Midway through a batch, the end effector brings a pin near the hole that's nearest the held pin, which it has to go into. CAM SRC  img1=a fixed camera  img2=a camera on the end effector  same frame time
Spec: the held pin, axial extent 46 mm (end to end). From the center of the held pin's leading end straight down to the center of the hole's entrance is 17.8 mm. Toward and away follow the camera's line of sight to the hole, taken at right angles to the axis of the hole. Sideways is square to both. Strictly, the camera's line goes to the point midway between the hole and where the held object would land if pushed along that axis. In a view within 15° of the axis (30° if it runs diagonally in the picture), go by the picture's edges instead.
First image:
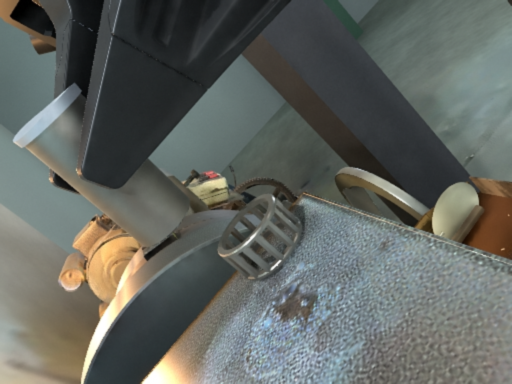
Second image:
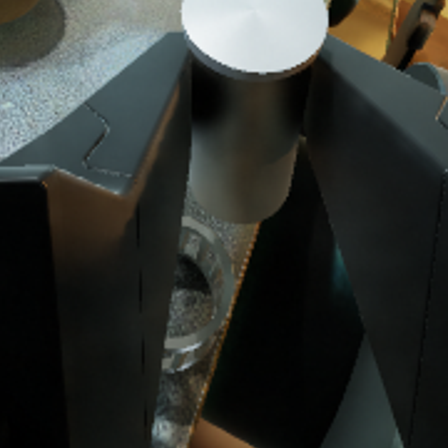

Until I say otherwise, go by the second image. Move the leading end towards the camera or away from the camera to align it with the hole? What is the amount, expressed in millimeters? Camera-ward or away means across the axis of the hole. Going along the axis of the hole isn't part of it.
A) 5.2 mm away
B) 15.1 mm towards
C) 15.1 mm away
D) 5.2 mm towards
B
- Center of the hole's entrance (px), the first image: [244, 223]
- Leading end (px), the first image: [166, 221]
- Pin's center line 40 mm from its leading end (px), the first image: [61, 126]
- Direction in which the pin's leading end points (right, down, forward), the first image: [0.61, 0.66, 0.45]
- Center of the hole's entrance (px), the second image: [173, 276]
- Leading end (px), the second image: [239, 174]
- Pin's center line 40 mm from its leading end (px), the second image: [251, 37]
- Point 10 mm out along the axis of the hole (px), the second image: [181, 254]
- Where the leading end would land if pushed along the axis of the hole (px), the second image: [221, 217]
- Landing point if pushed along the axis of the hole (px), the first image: [209, 257]
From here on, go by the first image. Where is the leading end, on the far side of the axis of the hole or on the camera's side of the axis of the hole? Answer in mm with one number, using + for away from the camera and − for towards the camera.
+5.0
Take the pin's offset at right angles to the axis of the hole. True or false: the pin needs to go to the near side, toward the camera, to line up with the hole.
True
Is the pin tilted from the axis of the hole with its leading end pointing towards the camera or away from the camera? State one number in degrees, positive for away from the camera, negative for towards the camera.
+9
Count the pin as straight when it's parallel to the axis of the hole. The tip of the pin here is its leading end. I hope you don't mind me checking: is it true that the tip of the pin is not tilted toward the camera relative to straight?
Yes
